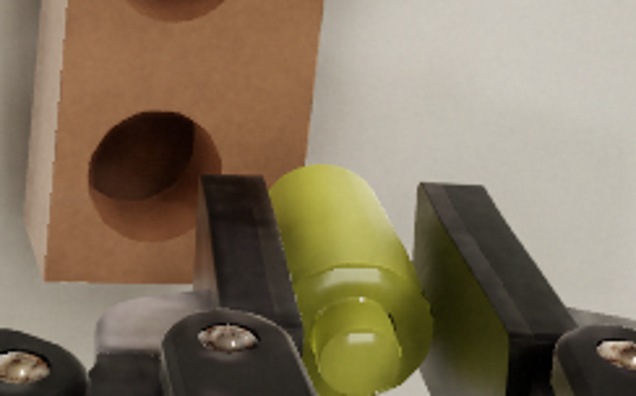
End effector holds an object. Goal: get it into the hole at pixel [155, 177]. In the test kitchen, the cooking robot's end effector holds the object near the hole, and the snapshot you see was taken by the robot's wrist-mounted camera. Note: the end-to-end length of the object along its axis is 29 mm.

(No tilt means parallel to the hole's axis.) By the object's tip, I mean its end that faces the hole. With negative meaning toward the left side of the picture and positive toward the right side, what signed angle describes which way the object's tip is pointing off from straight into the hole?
+10°
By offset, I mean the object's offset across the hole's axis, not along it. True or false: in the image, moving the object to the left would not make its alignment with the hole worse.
True
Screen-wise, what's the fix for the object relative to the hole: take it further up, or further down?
Take it further down on the screen.
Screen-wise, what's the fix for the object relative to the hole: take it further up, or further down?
Take it further down on the screen.
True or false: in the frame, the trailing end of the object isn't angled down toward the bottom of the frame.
False
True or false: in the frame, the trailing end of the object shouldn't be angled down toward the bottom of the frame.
True
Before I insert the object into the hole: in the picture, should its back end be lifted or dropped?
Lifted
